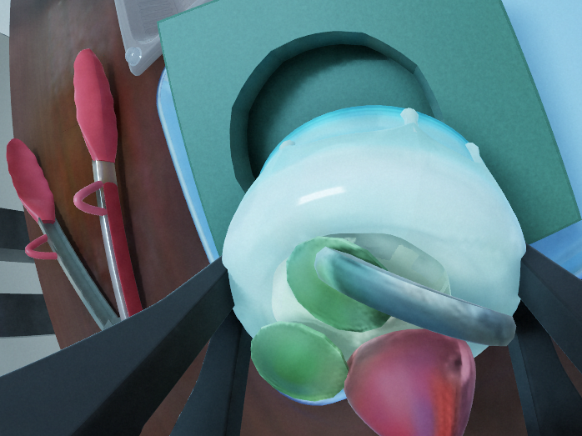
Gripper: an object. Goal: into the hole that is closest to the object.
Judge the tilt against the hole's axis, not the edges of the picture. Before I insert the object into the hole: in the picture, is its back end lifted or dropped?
Dropped

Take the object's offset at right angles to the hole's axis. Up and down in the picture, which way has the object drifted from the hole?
Down

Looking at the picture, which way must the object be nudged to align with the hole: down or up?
Up

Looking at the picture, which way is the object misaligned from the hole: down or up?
Down

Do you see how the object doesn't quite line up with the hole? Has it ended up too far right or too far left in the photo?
It's ended up too far right.

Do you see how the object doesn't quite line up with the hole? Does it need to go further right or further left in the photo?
It needs to go further left.
